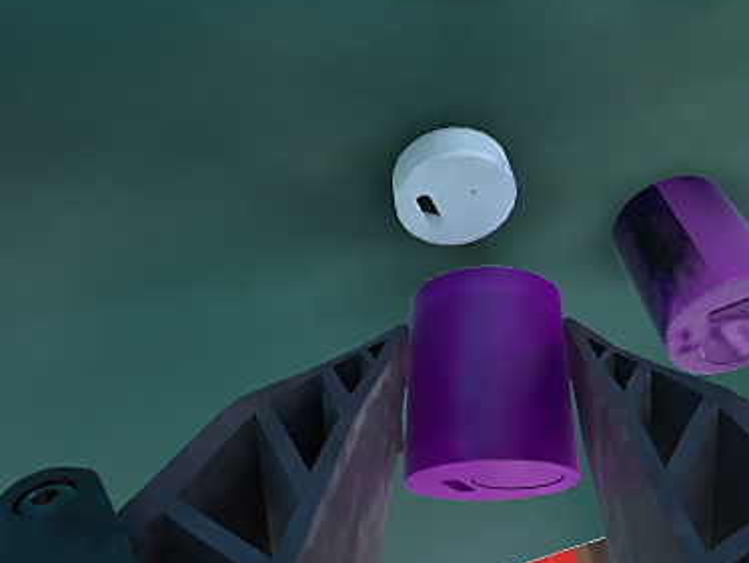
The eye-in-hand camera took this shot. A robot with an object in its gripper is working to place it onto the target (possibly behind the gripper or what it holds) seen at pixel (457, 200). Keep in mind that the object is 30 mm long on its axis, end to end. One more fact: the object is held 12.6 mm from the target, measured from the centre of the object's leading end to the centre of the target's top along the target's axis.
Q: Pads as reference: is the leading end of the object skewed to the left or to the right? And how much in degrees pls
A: 1° left
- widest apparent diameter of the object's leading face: 149 px
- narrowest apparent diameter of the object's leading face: 66 px
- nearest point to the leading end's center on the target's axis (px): [468, 246]

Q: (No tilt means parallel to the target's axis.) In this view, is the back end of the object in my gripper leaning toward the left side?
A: Yes

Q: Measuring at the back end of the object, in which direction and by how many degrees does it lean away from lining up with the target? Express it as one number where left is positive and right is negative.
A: +11°
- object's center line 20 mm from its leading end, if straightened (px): [509, 395]

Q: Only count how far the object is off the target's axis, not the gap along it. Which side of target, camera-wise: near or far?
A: Far.
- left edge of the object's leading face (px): [412, 306]
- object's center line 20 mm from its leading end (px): [489, 414]

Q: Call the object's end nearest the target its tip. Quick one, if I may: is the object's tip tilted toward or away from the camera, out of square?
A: Toward

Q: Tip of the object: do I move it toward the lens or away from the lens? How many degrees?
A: Away from the lens, 16°
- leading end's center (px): [485, 301]
